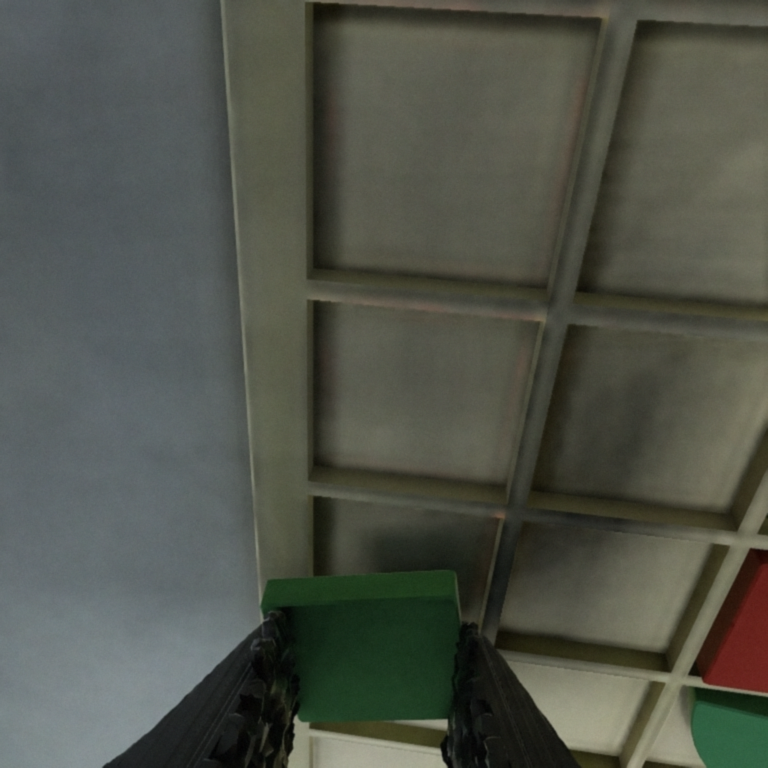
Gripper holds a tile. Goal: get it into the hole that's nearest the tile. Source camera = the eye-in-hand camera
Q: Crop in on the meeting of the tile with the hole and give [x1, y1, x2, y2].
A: [190, 318, 640, 768]
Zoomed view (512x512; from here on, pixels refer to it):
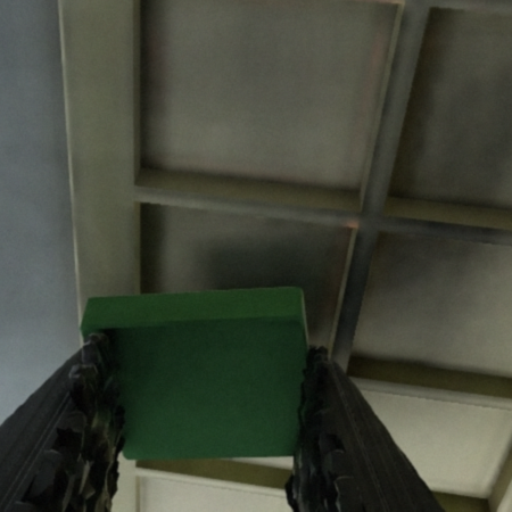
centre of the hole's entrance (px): (236,292)
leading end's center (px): (208,362)
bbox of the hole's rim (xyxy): [132, 198, 358, 375]
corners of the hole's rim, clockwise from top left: (132,198), (358,227), (328,375), (134,347)
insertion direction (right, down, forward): [0.13, -0.51, 0.85]
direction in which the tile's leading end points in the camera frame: [0.07, -0.51, 0.86]
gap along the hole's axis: 7.0 mm
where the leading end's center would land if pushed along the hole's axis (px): (215,318)
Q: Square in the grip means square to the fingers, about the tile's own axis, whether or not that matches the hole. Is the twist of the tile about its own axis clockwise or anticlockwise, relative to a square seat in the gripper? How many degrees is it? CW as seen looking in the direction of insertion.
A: 11° anticlockwise
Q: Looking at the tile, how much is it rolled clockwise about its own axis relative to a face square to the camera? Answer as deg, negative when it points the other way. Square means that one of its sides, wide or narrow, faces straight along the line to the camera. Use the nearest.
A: -12
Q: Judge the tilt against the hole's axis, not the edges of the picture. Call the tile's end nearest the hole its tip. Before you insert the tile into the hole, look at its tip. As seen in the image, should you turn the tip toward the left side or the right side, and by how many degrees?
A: The right side, 3 degrees
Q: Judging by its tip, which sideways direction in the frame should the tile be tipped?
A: Right
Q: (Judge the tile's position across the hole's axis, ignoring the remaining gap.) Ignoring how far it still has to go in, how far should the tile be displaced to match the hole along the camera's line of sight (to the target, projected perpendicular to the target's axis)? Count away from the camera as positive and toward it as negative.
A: -5.6 mm
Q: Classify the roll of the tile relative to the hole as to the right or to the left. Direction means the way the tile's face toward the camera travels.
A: left
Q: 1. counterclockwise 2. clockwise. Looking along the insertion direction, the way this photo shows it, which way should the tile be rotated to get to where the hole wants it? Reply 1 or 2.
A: 2
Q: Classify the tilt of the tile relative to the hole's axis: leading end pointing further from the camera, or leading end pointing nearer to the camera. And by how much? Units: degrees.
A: 1° further
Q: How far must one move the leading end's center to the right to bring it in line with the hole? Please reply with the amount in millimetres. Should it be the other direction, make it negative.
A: 2.2
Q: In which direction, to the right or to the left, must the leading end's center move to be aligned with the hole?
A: right
